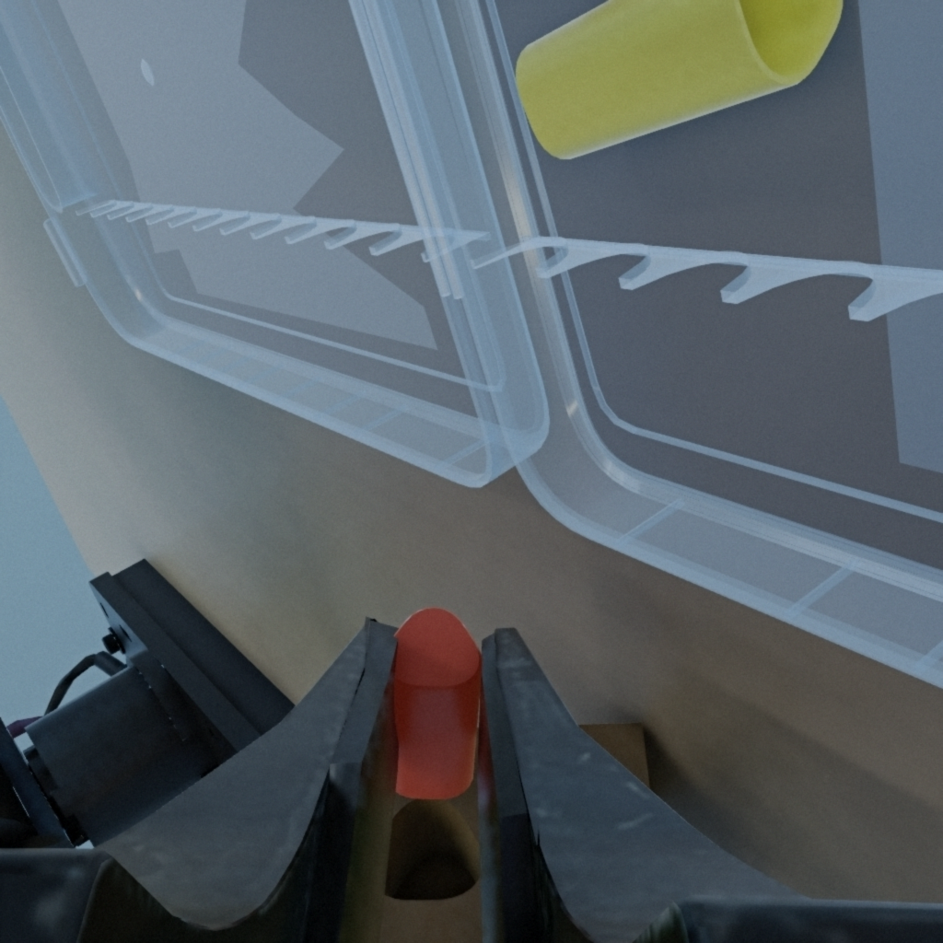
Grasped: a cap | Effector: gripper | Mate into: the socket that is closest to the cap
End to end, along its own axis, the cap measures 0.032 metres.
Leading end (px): (429, 763)
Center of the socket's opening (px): (426, 851)
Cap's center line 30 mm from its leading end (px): (432, 658)
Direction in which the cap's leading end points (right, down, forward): [-0.04, 0.64, 0.77]
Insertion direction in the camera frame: [0.07, 0.73, 0.68]
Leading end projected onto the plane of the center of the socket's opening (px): (442, 837)
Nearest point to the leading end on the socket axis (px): (411, 778)
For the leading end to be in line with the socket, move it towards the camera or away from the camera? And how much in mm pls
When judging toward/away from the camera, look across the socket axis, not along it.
Towards, 1.9 mm
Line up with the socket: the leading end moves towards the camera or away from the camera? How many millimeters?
Towards, 1.9 mm
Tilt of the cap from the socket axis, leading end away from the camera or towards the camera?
Away
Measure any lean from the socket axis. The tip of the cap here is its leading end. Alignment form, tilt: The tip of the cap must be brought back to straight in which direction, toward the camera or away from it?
The tip must be brought back 8° toward the camera.
